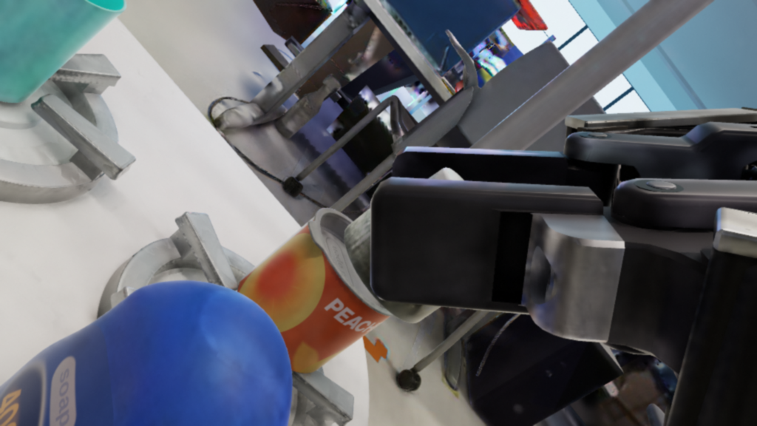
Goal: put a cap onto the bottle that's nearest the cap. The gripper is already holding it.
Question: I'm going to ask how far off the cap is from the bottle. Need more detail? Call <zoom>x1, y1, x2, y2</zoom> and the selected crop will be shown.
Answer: <zoom>200, 160, 460, 420</zoom>
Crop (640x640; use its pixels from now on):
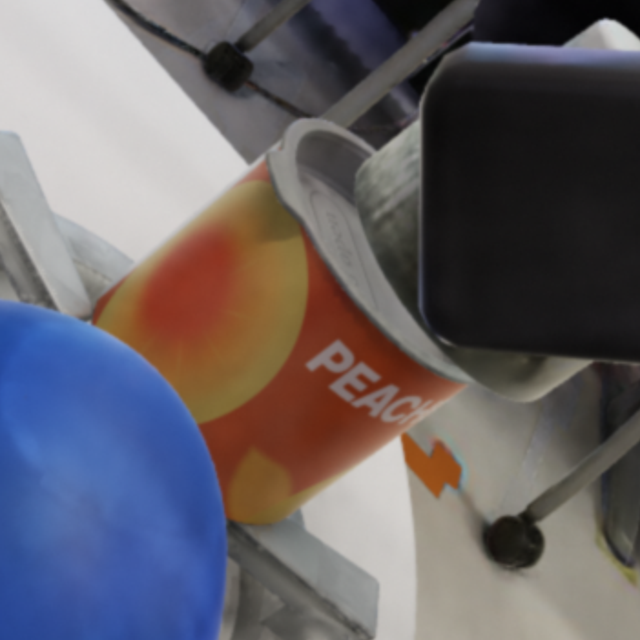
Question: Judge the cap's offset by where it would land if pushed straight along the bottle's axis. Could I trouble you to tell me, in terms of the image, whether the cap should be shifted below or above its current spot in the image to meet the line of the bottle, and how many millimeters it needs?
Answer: Above, 3.4 mm
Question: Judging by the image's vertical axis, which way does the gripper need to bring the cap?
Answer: Up
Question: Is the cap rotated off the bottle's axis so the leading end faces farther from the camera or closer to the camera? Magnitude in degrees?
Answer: Farther, 1 degree
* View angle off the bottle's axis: 55 degrees
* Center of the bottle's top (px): (157, 450)
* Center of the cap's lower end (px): (451, 278)
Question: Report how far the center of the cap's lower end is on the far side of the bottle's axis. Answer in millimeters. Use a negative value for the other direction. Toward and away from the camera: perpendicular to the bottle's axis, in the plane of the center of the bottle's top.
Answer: +5.0
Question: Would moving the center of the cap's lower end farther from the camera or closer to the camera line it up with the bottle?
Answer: Closer
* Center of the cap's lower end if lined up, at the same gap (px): (412, 258)
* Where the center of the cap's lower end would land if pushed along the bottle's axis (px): (204, 461)
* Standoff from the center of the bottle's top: 30.9 mm
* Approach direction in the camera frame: [-0.75, 0.59, 0.28]
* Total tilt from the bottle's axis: 1 degree
